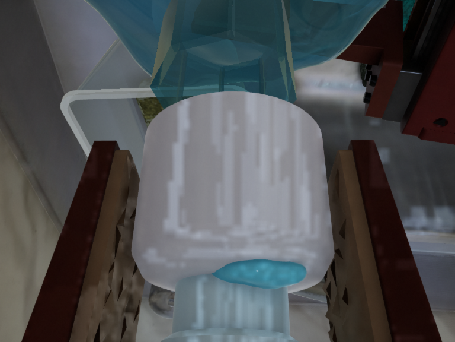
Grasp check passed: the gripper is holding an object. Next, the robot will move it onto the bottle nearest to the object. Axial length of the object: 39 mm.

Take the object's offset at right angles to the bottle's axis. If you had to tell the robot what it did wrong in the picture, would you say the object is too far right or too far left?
I'd say it's too far right.
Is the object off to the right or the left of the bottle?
It's off to the right.
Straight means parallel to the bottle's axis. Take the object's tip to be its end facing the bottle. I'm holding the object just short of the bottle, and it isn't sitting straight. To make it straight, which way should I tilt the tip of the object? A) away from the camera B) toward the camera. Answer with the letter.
A
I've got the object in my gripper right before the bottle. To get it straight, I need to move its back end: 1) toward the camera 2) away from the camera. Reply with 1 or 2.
1
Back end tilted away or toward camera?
away
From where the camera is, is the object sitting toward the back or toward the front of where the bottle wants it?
back
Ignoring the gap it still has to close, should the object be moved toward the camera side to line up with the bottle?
Yes
